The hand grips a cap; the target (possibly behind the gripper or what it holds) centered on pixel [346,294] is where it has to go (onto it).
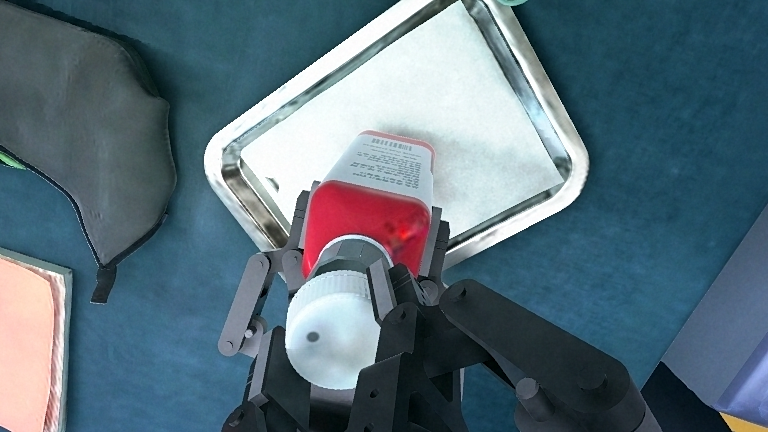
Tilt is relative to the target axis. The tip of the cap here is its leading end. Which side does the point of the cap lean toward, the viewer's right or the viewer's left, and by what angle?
The viewer's left, 13.0°
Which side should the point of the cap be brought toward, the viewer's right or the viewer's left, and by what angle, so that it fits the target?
The viewer's right, 13.0°
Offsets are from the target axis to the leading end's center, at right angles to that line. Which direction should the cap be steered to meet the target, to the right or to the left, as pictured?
It should be steered to the left.
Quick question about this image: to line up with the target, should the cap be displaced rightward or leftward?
It should be displaced leftward.
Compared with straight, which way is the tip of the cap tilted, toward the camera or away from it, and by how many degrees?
Away from the camera, 4.8°
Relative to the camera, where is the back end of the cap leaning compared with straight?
Toward the camera
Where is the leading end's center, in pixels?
[341, 316]
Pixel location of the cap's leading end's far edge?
[327, 360]
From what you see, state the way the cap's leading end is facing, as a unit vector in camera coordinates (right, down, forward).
[-0.13, -0.36, 0.92]
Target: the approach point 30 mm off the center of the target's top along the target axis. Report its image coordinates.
[331, 339]
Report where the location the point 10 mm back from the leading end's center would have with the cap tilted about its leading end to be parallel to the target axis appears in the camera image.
[336, 332]
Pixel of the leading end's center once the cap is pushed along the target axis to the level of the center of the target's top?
[347, 298]
